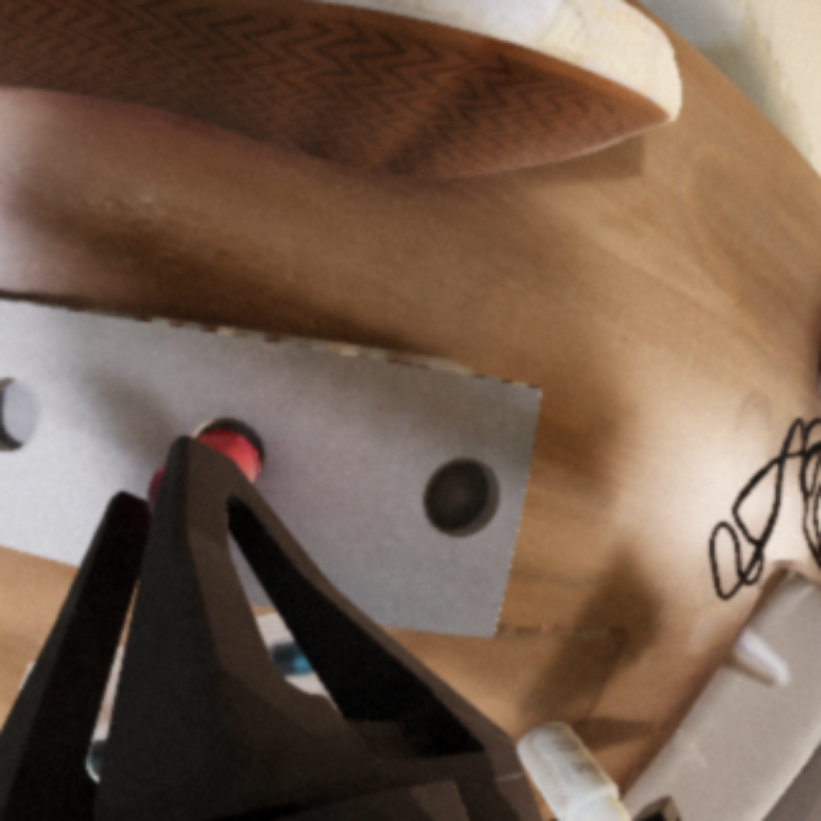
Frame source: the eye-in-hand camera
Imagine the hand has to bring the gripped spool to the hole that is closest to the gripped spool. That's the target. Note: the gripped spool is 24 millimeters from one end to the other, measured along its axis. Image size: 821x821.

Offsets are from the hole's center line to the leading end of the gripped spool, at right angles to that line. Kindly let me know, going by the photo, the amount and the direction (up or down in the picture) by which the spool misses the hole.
Down, 1.4 mm
